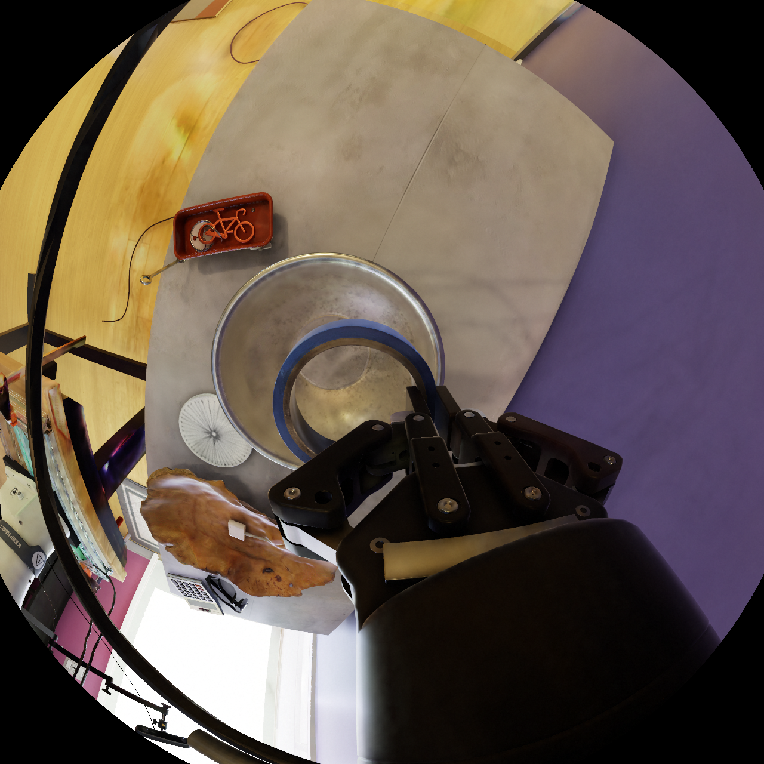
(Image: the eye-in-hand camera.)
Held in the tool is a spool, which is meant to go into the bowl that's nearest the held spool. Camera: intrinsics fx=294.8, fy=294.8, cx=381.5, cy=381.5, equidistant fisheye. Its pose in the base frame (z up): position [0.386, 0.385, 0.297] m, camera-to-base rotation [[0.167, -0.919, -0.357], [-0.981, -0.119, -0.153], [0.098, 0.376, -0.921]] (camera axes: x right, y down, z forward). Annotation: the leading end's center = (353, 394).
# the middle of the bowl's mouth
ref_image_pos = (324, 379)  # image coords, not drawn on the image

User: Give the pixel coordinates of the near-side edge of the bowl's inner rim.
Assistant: (338, 259)

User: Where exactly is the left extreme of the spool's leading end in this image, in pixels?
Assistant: (279, 385)

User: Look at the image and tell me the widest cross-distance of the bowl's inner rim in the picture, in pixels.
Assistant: 223

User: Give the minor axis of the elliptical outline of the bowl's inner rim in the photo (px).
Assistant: 209

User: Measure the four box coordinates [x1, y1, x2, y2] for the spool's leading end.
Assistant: [280, 318, 426, 455]

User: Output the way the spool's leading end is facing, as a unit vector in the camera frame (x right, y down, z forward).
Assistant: [-0.10, -0.37, 0.93]

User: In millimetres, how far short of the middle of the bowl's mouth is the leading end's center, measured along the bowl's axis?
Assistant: 51.9 mm

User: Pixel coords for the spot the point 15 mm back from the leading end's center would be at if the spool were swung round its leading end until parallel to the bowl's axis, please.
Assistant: (354, 404)

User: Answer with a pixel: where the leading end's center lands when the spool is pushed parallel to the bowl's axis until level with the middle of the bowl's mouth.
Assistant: (353, 366)

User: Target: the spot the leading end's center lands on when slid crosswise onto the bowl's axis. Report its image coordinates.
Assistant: (318, 408)

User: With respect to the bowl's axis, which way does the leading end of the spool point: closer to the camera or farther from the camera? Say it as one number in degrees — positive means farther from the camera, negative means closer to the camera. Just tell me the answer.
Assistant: 1

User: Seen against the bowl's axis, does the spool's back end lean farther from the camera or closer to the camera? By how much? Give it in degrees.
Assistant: 1° closer

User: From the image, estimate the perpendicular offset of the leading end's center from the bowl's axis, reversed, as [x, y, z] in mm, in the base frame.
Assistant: [-13.3, 21.4, 0.0]

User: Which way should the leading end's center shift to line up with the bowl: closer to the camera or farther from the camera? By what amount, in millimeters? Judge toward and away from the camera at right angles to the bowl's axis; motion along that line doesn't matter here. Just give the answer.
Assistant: 13.1 mm farther

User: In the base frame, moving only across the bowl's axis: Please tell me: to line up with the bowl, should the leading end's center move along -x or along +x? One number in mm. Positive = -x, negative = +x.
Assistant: 13.3

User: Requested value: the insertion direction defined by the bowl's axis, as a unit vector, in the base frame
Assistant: [0.00, 0.00, -1.00]

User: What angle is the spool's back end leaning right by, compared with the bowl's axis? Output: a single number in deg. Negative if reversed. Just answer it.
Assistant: 0

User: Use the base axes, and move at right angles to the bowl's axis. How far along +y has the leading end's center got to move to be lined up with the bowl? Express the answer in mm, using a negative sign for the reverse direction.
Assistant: 21.4

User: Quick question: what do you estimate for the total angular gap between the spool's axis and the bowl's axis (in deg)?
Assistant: 1
